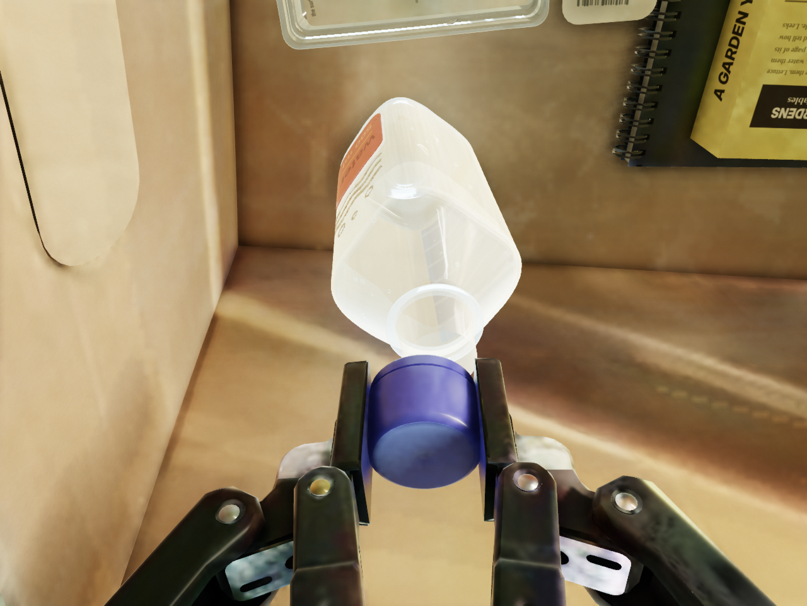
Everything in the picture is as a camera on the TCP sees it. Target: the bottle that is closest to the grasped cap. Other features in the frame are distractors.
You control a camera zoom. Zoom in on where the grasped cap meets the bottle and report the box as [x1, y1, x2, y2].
[260, 220, 560, 520]
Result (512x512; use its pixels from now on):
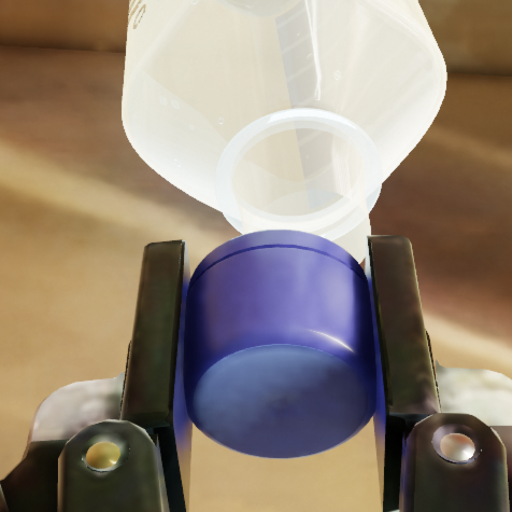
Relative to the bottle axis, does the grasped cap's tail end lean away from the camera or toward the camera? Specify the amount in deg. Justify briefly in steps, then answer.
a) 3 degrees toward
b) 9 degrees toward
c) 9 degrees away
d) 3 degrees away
Leading end at (278, 294)
20 mm back along its center line: (280, 393)
If it were straight, that would be at (290, 388)
The difference has a component of 4.5 px away from the camera
At about 4.85 px/mm, that's 4.5 / 4.85 = 0.9 mm
Its tail end leans asin(0.9 / 20) = 3° that way, so its leading end points toward the camera
=> d
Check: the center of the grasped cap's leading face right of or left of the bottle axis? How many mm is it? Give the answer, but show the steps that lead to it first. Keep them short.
Leading end at (278, 294), bottle at (309, 241)
Gap along the axis ≈ 22.6 mm
Pushed straight on, it lands at (267, 208)
Its miss has a component of 36.2 px left
Scale that way ≈ 5.55 px/mm
Offset = 36.2 / 5.55 = 6.5 mm
=> 6.5 mm left
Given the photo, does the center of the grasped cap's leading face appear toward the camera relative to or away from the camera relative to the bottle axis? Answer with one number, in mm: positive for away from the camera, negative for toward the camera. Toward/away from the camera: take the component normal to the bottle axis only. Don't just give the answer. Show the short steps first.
Leading end at (278, 294), bottle at (309, 241)
Gap along the axis ≈ 22.6 mm
Pushed straight on, it lands at (267, 208)
Its miss has a component of 38.5 px toward the camera
Scale that way ≈ 4.37 px/mm
Offset = 38.5 / 4.37 = 8.8 mm
=> -8.8
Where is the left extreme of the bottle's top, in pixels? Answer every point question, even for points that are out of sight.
(246, 250)
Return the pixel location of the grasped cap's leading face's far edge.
(289, 355)
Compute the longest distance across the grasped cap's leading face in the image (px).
182
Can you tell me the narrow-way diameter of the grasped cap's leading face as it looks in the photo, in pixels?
130
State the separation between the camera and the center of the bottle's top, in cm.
19.1 cm
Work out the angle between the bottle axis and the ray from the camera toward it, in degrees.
40
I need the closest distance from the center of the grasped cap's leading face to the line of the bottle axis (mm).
11.0
